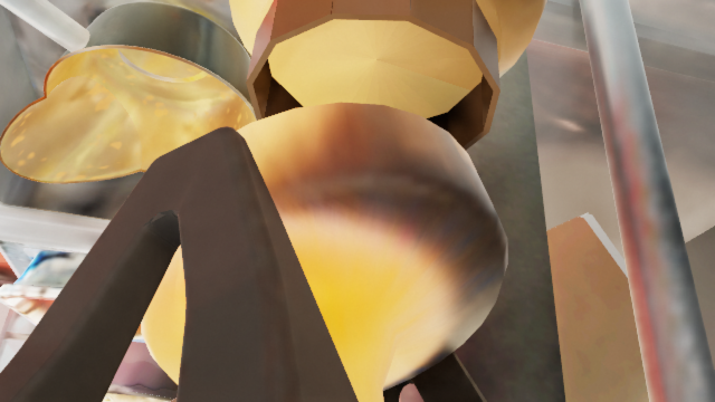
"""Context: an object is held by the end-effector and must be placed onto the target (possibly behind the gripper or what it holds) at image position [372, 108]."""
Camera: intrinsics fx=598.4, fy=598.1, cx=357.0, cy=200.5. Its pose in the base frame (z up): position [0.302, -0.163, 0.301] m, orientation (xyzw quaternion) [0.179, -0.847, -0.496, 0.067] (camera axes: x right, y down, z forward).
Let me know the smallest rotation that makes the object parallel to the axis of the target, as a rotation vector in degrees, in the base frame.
[-19, 11, 0]
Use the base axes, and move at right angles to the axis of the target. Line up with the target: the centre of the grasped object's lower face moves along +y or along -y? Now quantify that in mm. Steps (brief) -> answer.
Move right ≈ 7.8 mm, along [-0.95, -0.32, 0.00]
Move to the far side ≈ 5.2 mm, along [-0.32, 0.95, 0.00]
y: 7.8 × -0.32 + 5.2 × 0.95 = 2.4 mm
Answer: +y, 2.4 mm
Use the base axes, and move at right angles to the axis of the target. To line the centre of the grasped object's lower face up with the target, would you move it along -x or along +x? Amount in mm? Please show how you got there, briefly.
Move right ≈ 7.8 mm, along [-0.95, -0.32, 0.00]
Move to the far side ≈ 5.2 mm, along [-0.32, 0.95, 0.00]
x: 7.8 × -0.95 + 5.2 × -0.32 = -9.1 mm
Answer: -x, 9.1 mm
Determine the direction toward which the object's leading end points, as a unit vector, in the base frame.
[0.18, 0.33, -0.93]
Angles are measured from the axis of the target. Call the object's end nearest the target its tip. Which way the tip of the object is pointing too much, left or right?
It points too much to the left.
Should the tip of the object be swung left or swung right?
It should be swung right.
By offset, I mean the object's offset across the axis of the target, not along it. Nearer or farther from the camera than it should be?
nearer
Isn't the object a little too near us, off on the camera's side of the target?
Yes
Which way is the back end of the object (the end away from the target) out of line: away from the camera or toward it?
Toward it
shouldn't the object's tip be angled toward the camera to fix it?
yes
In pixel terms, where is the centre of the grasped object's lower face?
x=322, y=241
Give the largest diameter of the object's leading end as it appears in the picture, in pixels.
337 px
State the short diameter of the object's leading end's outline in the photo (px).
223 px
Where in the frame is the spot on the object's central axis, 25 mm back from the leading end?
x=352, y=360
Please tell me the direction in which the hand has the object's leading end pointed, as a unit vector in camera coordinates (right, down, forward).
[-0.23, -0.70, 0.68]
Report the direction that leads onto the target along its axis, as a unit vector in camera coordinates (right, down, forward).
[0.07, -0.86, 0.50]
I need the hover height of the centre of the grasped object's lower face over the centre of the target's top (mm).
36.1 mm
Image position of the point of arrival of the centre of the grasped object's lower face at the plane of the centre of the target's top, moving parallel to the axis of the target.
x=338, y=90
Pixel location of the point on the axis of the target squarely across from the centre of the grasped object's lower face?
x=362, y=256
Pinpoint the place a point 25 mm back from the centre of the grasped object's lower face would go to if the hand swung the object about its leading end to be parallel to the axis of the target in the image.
x=307, y=378
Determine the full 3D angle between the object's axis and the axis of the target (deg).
22°
